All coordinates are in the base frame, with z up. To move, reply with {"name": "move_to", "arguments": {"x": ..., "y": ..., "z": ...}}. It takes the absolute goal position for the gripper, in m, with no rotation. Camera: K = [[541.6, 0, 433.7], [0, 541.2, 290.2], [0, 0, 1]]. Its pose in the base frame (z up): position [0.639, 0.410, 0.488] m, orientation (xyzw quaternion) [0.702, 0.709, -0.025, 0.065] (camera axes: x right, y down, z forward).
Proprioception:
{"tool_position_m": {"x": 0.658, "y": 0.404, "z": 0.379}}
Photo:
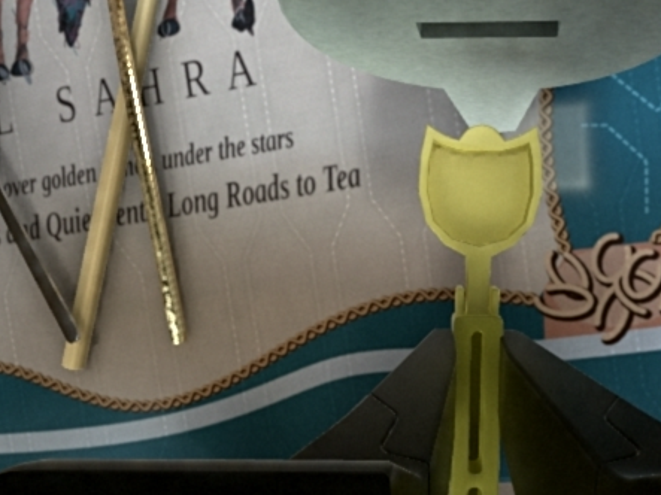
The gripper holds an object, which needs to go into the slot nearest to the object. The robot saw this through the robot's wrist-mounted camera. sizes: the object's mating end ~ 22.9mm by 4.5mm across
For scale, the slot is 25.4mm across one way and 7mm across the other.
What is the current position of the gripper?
{"x": 0.658, "y": 0.404, "z": 0.379}

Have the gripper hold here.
{"name": "move_to", "arguments": {"x": 0.658, "y": 0.404, "z": 0.379}}
